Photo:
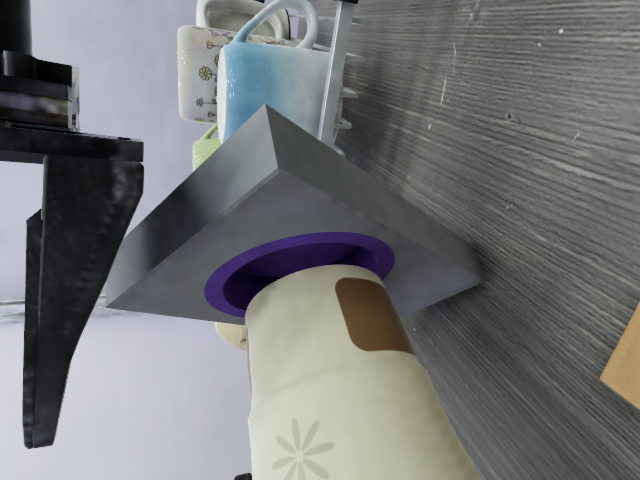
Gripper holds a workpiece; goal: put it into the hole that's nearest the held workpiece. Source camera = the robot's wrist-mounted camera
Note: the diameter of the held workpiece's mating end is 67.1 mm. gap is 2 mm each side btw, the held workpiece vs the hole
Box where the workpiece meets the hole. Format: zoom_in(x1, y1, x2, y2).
zoom_in(130, 140, 470, 480)
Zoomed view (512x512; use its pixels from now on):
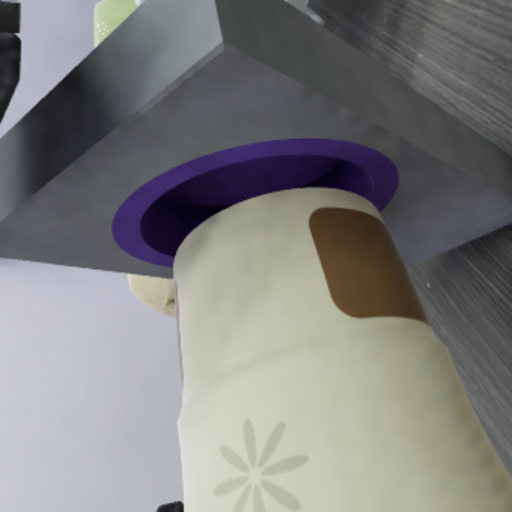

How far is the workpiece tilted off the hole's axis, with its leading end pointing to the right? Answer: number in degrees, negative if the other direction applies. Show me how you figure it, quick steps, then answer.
Leading end at (280, 243)
50 mm back along its center line: (320, 413)
If it were straight, that would be at (317, 418)
The difference has a component of 3.6 px to the right
At about 3.84 px/mm, that's 3.6 / 3.84 = 0.9 mm
Its tail end leans asin(0.9 / 50) = 1° that way, so its leading end points to the left
Answer: -1

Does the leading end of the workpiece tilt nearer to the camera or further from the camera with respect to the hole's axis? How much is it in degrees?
Further, 8 degrees

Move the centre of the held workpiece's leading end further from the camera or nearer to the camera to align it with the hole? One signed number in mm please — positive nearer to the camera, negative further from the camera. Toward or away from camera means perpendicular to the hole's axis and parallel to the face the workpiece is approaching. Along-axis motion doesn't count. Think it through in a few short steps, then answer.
Leading end at (280, 243), hole at (260, 215)
Gap along the axis ≈ 7.6 mm
Pushed straight in, it lands at (275, 221)
Its miss has a component of 8.6 px further from the camera
Scale that way ≈ 1.28 px/mm
Offset = 8.6 / 1.28 = 6.7 mm
Answer: 6.7
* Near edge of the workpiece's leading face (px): (269, 187)
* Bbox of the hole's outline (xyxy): [139, 154, 373, 261]
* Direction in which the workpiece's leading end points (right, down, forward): [-0.21, -0.77, 0.60]
